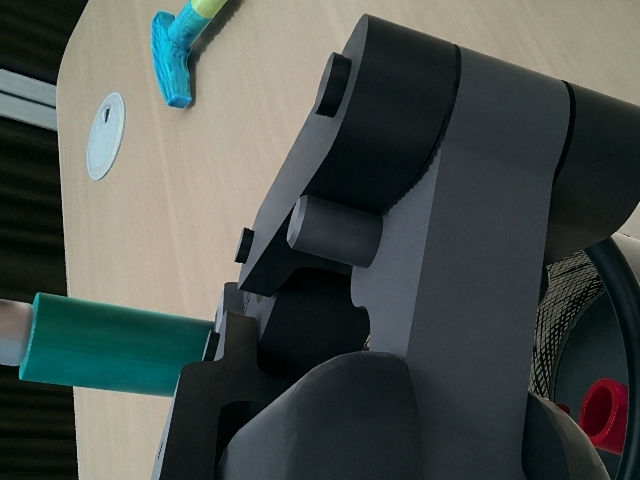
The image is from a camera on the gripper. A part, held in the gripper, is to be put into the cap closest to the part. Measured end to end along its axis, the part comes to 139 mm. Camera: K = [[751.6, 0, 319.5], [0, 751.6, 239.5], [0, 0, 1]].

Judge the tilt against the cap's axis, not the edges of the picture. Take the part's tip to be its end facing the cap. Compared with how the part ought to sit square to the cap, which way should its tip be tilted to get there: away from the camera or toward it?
Toward it
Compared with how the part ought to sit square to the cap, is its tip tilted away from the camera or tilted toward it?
Away from the camera
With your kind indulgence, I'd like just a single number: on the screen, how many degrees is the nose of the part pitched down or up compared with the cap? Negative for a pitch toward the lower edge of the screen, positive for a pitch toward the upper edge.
+8.7°
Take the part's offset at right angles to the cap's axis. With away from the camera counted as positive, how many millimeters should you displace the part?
-7 mm
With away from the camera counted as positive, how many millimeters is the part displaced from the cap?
7 mm
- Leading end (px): (567, 412)
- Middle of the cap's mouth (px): (596, 410)
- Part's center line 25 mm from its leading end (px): (487, 400)
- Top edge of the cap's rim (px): (604, 386)
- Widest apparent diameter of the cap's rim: 51 px
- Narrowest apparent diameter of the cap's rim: 26 px
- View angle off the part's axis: 46.4°
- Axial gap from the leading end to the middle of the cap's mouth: 3 mm
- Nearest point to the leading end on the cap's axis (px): (583, 406)
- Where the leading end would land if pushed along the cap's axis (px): (580, 416)
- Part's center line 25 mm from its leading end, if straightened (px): (475, 379)
